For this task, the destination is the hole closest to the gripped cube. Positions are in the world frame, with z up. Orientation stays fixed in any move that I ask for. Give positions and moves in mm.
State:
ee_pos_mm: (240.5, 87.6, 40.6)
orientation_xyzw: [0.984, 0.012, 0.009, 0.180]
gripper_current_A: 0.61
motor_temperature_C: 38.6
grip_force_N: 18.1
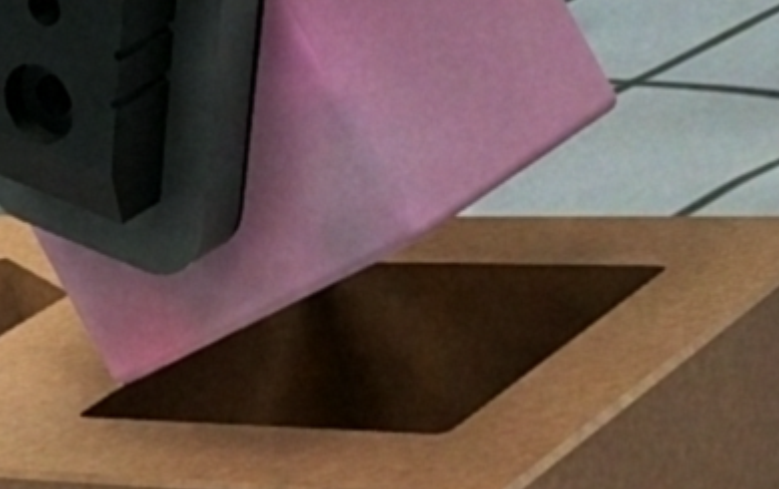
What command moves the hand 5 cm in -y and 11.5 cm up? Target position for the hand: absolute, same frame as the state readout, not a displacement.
(240.5, 37.6, 155.6)
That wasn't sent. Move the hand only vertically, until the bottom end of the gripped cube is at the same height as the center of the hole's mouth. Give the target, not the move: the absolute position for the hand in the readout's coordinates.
(240.5, 87.6, 32.2)
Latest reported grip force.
18.1 N
